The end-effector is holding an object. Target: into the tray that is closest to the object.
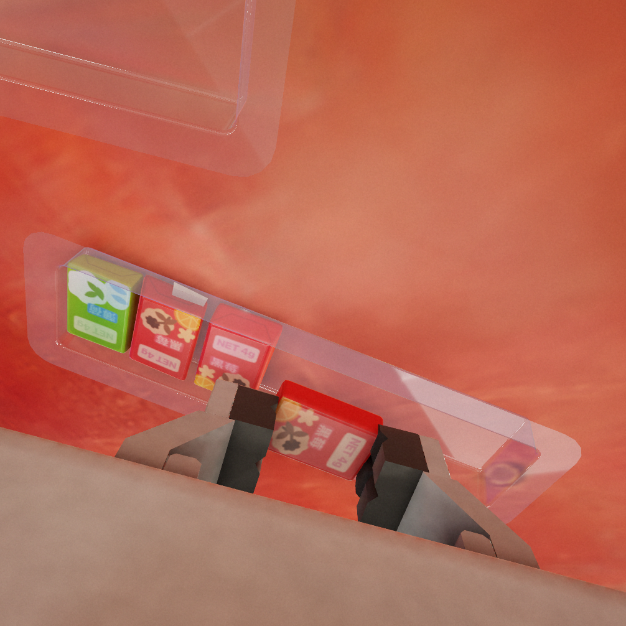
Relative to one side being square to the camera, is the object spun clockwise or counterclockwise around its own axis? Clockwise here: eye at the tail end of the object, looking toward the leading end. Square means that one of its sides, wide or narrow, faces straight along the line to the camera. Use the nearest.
Clockwise
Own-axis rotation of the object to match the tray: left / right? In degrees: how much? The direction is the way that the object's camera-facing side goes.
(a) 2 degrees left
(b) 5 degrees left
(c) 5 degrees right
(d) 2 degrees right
b
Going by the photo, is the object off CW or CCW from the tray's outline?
It's off 5° CW.
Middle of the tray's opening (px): (285, 395)
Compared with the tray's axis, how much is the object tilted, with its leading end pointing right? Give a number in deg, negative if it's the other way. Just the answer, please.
-6
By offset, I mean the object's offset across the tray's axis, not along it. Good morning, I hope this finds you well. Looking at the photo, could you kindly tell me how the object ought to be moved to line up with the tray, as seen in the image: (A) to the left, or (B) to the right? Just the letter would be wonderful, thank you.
A
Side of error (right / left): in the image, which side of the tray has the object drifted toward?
Right
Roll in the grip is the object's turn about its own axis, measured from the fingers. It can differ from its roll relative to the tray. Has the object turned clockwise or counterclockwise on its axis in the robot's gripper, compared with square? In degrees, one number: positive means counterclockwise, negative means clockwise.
-7
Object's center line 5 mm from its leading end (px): (319, 435)
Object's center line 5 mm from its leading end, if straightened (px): (316, 437)
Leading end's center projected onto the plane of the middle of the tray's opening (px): (325, 403)
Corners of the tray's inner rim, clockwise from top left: (56, 263), (542, 451), (483, 509), (55, 345)
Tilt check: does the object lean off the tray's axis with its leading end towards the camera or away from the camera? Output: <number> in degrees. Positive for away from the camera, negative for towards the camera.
+11
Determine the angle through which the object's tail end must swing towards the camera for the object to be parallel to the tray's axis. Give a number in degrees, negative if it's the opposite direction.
-11
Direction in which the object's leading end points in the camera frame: [0.08, -0.51, 0.86]
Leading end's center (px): (320, 420)
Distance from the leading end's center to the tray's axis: 0.010 m
